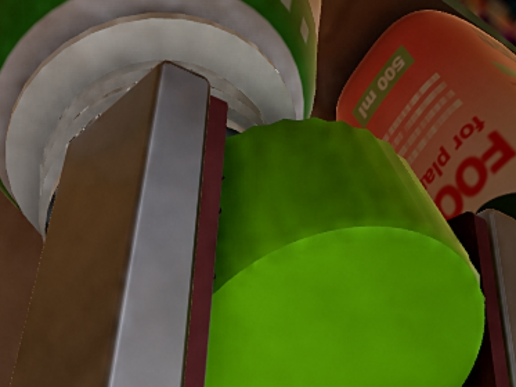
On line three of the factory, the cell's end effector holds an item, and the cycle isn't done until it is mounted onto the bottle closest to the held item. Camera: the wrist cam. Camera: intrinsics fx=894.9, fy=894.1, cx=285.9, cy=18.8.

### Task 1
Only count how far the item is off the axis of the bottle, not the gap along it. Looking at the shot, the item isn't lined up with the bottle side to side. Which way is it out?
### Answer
Right

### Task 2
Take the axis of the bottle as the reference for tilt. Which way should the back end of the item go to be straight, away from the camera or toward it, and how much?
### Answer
Toward the camera, 3 degrees.

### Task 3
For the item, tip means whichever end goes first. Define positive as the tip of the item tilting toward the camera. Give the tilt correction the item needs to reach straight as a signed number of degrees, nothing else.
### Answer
-3

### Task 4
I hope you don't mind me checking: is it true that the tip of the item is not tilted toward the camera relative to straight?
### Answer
No

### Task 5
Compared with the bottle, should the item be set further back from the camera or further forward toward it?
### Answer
Further forward

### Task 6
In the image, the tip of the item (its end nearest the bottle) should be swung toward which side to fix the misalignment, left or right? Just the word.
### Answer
right
